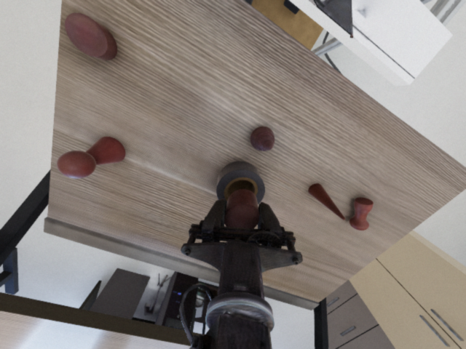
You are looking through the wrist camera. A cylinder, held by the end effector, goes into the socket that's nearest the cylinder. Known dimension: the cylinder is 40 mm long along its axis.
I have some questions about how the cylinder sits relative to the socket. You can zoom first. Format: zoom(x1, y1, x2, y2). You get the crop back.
zoom(180, 150, 280, 250)
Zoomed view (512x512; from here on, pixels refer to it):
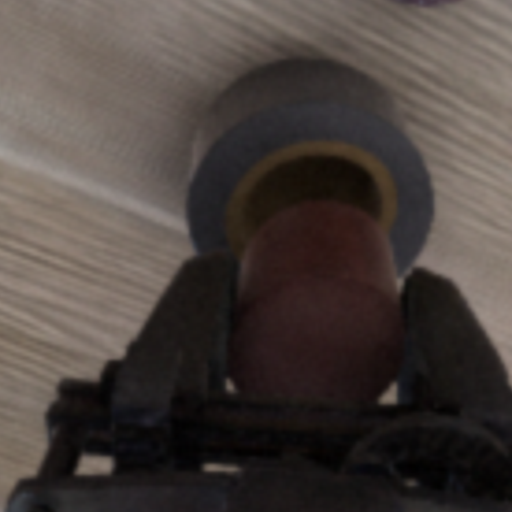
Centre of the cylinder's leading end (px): [316, 266]
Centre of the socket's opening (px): [310, 215]
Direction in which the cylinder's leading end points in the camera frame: [0.05, -0.31, 0.95]
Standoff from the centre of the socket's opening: 18.2 mm
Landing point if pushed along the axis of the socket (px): [311, 229]
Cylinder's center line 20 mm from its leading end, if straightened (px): [322, 314]

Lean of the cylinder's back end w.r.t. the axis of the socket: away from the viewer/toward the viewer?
Toward

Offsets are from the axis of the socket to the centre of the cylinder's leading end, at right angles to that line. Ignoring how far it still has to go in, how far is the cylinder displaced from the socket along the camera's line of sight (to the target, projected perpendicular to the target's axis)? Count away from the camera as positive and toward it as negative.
+4.6 mm

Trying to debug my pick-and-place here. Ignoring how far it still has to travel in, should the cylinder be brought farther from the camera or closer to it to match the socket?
Closer
